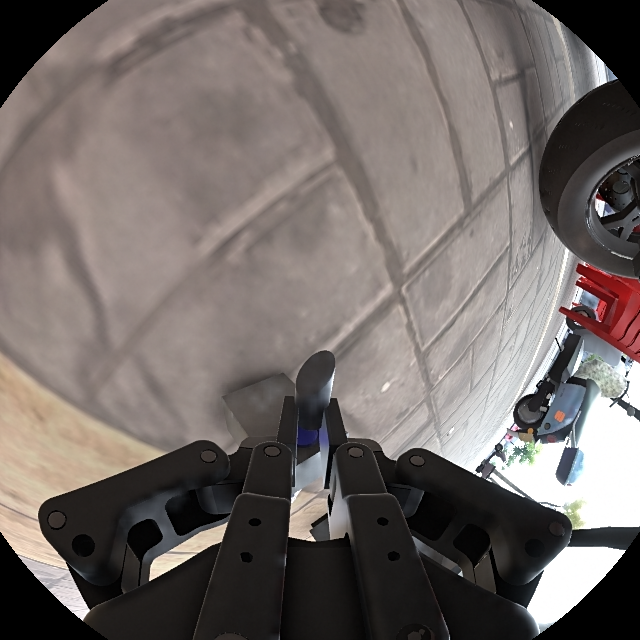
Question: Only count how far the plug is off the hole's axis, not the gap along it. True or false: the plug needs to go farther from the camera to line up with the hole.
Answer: True

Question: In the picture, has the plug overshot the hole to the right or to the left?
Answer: It has overshot to the right.
